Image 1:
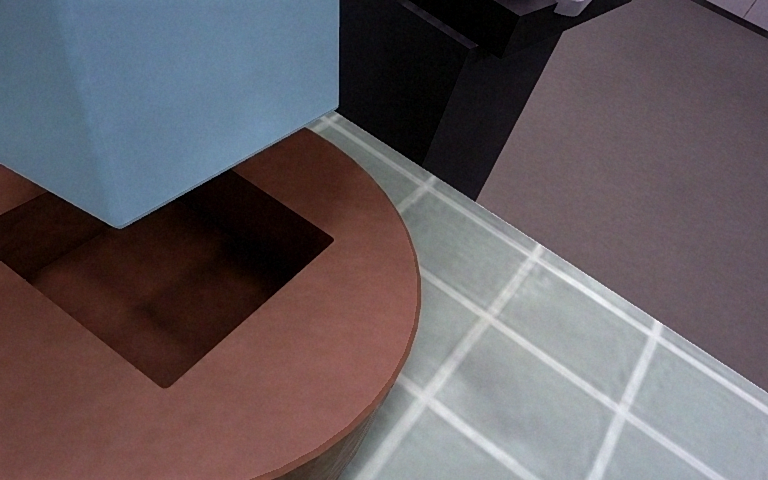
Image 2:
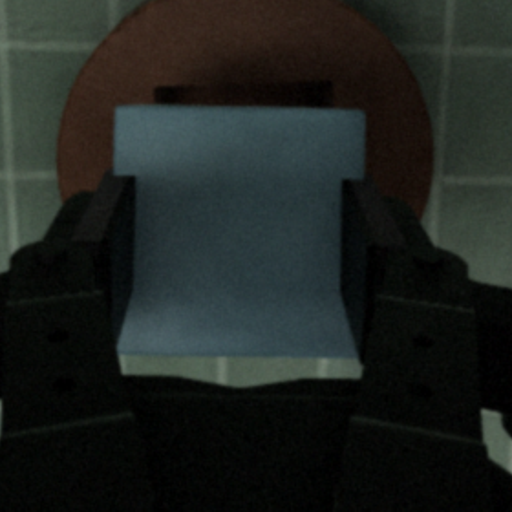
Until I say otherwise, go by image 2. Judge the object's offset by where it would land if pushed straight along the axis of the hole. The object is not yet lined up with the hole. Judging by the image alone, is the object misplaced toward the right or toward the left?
Toward the left

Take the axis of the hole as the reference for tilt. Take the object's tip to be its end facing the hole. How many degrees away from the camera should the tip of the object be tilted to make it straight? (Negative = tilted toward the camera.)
-15°

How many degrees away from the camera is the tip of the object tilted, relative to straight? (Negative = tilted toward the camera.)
15°

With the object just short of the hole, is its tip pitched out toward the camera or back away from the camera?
Back away from the camera

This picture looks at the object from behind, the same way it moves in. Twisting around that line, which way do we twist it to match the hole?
Counterclockwise.

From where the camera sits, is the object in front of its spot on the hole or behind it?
in front

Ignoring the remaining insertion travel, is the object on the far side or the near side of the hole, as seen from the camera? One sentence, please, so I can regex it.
It is on the near side.

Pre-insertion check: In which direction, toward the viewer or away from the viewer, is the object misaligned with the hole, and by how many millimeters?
Toward the viewer, 2.9 mm
